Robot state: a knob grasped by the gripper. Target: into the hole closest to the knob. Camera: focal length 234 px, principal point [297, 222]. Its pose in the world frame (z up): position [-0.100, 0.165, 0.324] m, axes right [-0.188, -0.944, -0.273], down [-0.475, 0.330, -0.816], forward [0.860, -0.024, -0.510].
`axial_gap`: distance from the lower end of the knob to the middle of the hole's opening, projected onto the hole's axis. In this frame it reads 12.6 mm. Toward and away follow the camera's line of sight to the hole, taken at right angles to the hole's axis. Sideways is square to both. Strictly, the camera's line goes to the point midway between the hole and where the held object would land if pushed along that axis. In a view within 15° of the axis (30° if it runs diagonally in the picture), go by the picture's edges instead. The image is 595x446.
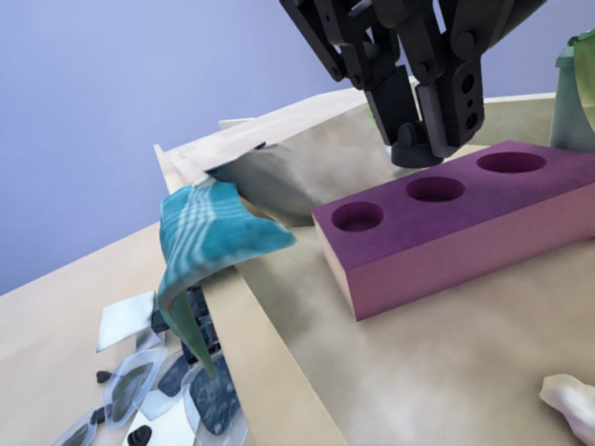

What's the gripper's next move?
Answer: Tilt the knob's back end 4° to the left and 3° toward the viewer, pivoting on its leading end. Shift the knob 8.4 mm to the right and 10.9 mm toward the viewer. Then slide it straight in.
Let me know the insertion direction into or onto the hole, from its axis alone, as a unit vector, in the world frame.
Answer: [0.00, 0.00, -1.00]
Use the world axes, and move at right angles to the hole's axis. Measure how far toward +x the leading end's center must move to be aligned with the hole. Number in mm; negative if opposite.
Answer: -13.7
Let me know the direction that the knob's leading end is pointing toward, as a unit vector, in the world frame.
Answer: [-0.01, 0.09, -1.00]
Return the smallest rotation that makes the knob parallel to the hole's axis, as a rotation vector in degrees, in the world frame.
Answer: [-5, 0, 0]
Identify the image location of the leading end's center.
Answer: [416, 160]
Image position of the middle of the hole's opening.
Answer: [433, 188]
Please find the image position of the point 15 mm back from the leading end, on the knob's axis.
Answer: [418, 132]
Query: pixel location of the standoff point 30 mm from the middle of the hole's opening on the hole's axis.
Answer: [434, 132]
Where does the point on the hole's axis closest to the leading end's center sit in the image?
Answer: [433, 166]
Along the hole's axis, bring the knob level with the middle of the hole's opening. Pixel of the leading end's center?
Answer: [416, 180]
